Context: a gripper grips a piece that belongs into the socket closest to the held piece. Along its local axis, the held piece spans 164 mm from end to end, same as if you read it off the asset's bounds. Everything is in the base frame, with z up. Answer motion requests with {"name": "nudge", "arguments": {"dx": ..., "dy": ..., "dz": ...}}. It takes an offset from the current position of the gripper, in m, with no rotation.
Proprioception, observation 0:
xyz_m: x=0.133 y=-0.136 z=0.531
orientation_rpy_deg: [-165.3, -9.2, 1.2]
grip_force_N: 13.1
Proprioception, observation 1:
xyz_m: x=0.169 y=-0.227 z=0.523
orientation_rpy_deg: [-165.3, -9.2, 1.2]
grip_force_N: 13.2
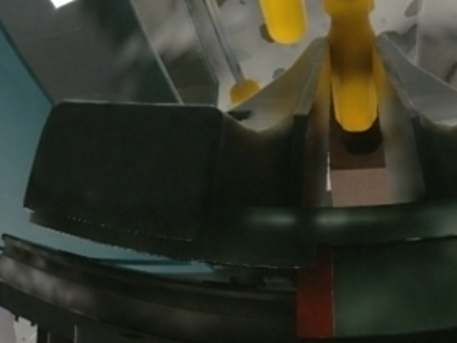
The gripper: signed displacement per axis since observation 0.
x=0.036 y=-0.091 z=-0.008
